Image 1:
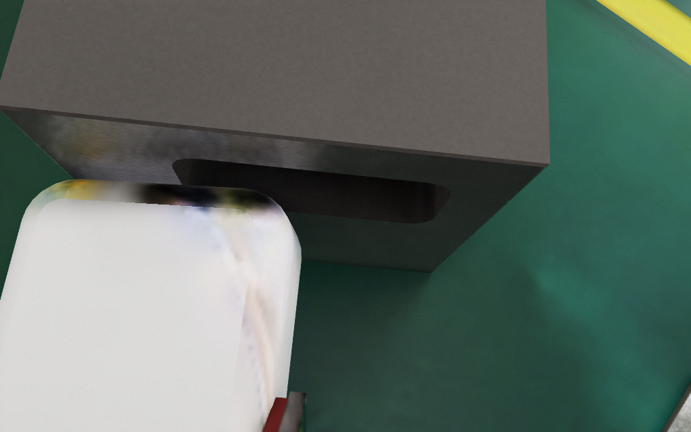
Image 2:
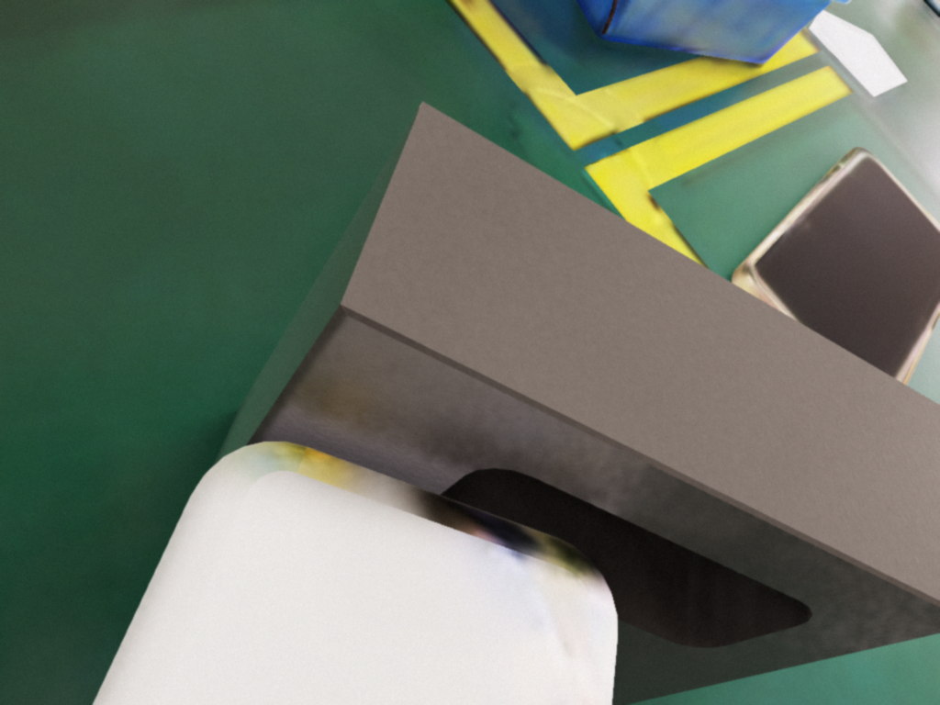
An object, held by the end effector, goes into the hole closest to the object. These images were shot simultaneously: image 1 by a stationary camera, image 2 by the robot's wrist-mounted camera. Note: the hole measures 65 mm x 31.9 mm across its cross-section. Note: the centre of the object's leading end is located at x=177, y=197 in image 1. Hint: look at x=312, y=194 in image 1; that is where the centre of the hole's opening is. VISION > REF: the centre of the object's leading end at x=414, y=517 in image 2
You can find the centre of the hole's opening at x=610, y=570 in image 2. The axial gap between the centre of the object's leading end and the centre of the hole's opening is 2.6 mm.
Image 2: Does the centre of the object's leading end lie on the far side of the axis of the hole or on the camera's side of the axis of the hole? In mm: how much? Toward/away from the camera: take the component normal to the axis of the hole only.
camera's side, 10 mm
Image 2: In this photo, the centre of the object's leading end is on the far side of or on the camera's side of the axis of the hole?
camera's side
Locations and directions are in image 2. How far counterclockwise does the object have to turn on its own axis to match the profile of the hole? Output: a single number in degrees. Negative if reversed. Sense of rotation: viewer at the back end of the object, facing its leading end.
-8
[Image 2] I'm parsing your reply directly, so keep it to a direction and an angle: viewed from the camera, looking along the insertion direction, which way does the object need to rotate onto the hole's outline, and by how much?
clockwise 8°
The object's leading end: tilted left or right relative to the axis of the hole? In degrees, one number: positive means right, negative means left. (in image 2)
0
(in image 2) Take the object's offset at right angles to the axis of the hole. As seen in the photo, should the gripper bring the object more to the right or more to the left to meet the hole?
It should bring it more to the right.
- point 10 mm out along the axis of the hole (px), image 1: x=308, y=233
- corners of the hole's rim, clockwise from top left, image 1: x=165, y=155, x=458, y=185, x=428, y=225, x=192, y=201
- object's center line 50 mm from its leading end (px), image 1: x=138, y=405
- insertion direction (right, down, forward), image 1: [0.08, -0.95, 0.30]
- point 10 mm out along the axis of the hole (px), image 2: x=604, y=629
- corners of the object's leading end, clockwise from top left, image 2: x=271, y=424, x=595, y=543, x=529, y=591, x=248, y=493
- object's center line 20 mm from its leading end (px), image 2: x=380, y=642
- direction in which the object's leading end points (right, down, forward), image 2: [0.20, -0.77, 0.61]
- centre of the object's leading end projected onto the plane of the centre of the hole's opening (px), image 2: x=418, y=503
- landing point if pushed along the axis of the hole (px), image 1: x=179, y=187
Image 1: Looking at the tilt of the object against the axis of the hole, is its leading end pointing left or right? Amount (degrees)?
0 degrees
